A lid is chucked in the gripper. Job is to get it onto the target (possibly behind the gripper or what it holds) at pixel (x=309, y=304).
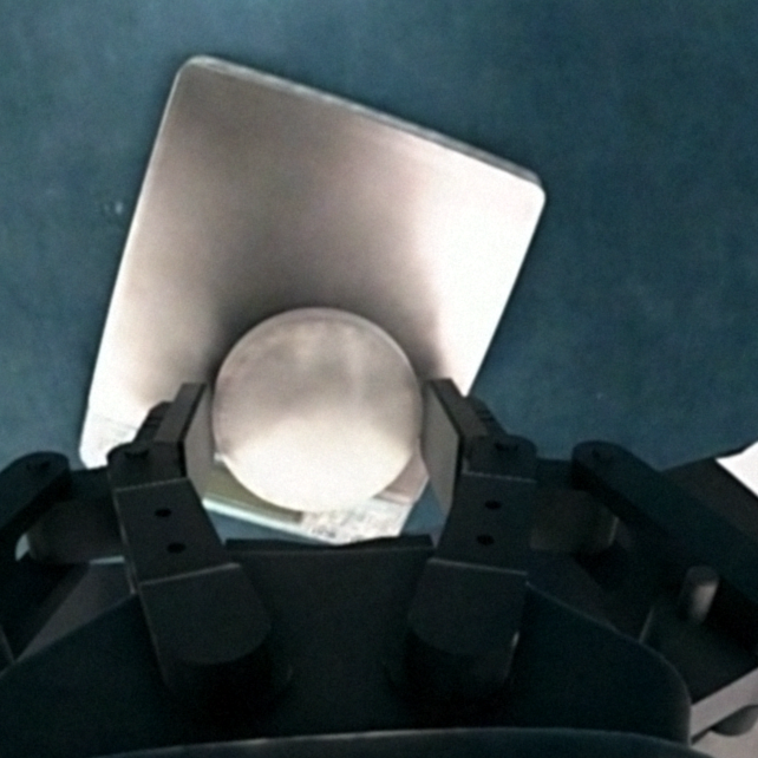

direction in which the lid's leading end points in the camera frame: [0.00, -0.24, 0.97]
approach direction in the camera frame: [0.00, -0.26, 0.97]
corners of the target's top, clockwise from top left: [181, 57], [550, 188], [414, 510], [84, 411]
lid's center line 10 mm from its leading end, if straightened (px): [317, 422]

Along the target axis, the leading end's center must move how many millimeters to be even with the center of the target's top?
Hard to tell from nearly end-on: about 0 to 8 mm. A side view would settle it.
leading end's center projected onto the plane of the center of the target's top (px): [316, 404]
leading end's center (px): [316, 406]
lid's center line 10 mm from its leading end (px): [317, 421]

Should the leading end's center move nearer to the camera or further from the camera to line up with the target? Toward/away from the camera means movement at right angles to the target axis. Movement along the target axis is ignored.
nearer

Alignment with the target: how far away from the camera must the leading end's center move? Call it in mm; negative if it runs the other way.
-28.4
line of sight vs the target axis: 14°

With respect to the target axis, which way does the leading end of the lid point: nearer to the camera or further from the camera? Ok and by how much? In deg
further, 1°
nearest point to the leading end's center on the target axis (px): [310, 305]
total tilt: 1°
